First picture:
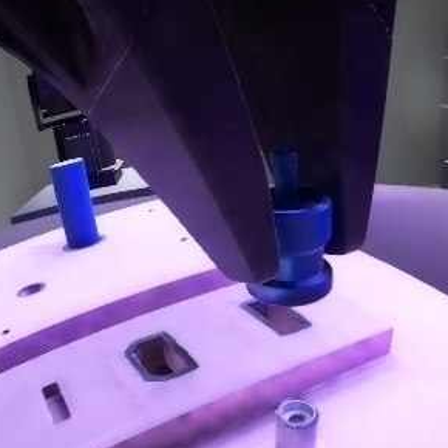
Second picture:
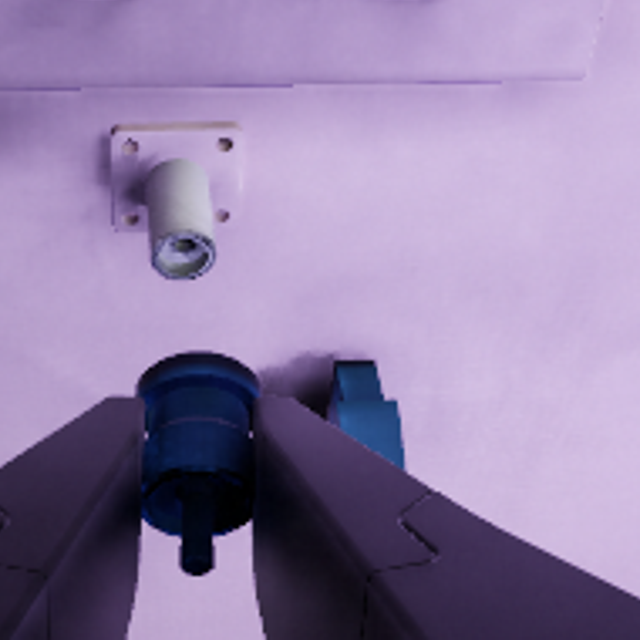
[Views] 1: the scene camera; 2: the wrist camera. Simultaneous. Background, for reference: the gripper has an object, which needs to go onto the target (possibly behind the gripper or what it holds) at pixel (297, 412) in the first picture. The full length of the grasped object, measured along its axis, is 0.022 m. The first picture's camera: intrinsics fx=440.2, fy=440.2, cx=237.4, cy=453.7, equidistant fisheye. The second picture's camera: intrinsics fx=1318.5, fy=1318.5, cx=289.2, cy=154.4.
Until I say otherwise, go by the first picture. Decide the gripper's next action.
Swing the object's tail end 5° to the far side, pivoting on its leading end. Shift the object 2 mm right and 3 mm to the near side. Then guide it straight on.
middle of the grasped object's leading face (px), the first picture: (289, 285)
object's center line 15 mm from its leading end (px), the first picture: (285, 197)
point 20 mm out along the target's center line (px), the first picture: (300, 319)
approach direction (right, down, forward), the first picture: [0.06, 0.68, 0.73]
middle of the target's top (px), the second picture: (183, 258)
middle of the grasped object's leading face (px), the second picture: (198, 389)
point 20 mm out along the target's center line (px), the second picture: (194, 377)
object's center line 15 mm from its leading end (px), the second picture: (197, 507)
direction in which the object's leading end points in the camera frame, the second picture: [-0.04, -0.66, 0.75]
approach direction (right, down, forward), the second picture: [-0.12, -0.62, 0.78]
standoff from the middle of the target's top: 25 mm
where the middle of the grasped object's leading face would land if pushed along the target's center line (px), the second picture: (185, 238)
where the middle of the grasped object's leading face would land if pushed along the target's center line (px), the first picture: (287, 402)
